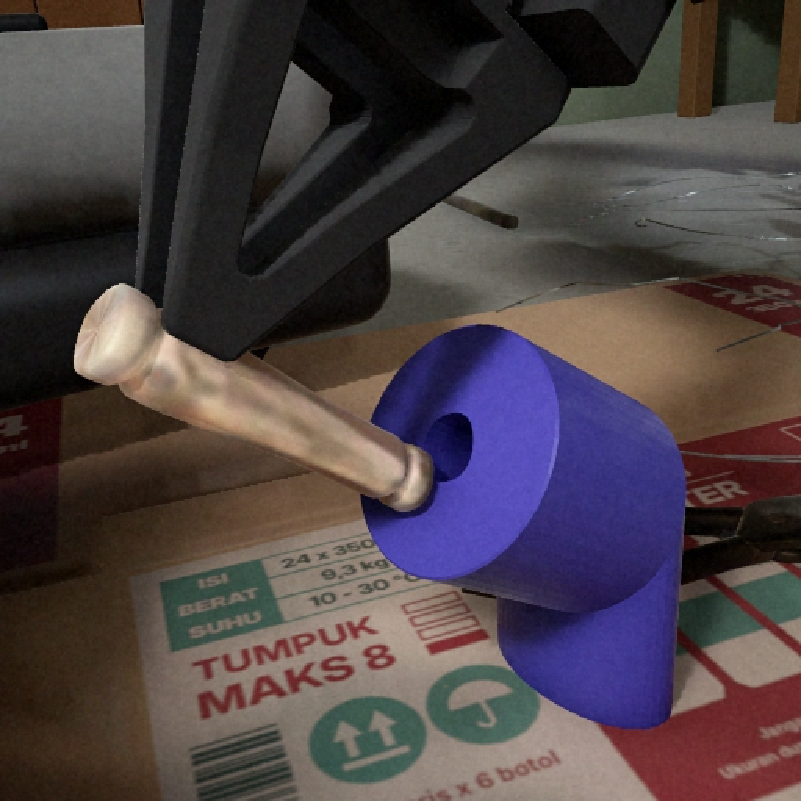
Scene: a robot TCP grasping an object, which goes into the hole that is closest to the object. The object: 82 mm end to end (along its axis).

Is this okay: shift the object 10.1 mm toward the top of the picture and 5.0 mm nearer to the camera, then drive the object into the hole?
Not yet. Swing the object's back end 6° toward the bottom of the picture, pivoting on its leading end. Then make that move, and slide it straight in.
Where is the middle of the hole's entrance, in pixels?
[447, 447]
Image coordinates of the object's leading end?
[412, 481]
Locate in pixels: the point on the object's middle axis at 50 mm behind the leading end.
[245, 399]
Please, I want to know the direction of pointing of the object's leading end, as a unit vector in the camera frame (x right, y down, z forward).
[0.65, 0.38, 0.66]
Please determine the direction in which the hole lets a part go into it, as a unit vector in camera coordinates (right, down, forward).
[0.70, 0.29, 0.65]
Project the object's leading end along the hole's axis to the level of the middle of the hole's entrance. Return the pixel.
[418, 483]
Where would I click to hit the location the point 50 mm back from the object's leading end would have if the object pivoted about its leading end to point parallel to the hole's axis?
[232, 421]
